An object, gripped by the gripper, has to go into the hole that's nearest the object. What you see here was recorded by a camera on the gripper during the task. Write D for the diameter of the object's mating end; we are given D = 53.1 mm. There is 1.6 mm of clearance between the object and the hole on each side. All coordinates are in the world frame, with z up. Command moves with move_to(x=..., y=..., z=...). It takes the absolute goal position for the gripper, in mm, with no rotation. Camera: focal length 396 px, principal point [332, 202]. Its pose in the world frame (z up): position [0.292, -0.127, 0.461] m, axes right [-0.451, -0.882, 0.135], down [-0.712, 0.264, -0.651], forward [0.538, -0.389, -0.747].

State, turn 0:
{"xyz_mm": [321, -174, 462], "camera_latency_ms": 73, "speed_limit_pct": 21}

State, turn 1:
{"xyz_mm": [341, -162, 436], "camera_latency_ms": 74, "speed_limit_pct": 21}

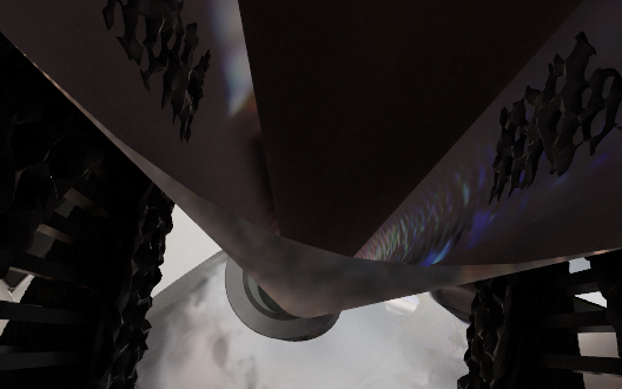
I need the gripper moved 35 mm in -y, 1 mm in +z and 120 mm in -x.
move_to(x=221, y=-197, z=437)

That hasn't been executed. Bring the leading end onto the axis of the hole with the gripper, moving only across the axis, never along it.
move_to(x=351, y=-150, z=435)

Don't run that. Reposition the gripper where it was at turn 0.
move_to(x=321, y=-174, z=462)
